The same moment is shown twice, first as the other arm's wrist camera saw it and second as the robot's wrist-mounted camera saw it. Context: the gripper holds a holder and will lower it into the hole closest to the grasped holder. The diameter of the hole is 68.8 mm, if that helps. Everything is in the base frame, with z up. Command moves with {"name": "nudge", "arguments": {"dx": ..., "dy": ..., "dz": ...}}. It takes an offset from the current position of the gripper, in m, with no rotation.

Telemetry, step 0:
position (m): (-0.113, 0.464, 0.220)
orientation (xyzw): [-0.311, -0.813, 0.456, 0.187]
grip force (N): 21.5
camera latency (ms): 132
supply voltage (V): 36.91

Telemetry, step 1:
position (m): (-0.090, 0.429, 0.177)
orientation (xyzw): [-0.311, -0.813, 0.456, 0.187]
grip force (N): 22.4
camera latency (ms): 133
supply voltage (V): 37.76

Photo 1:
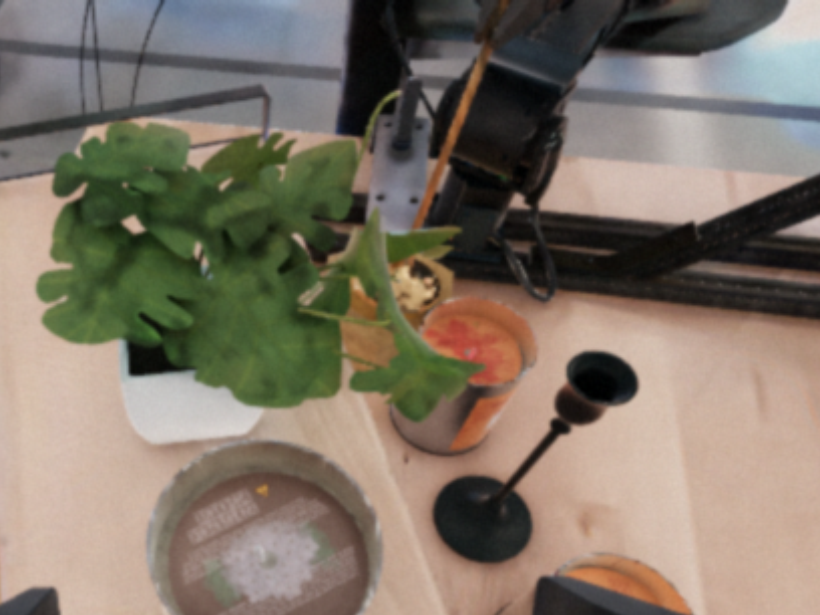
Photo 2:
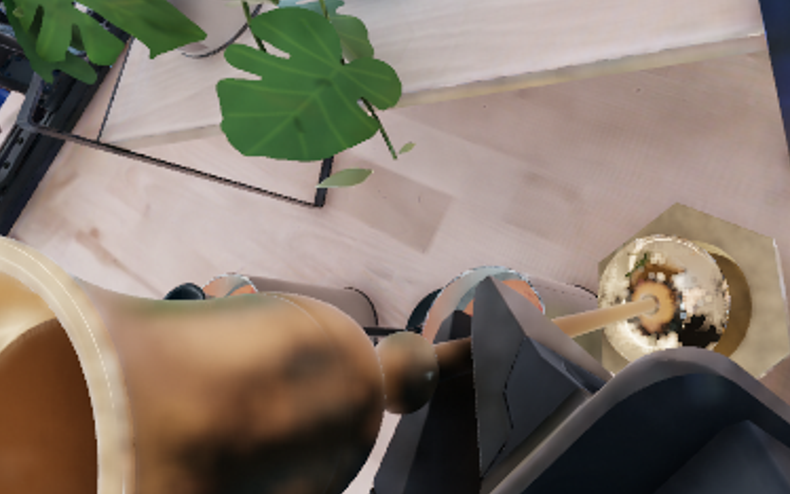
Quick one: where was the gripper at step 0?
(-0.113, 0.464, 0.220)

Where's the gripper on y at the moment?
0.429 m
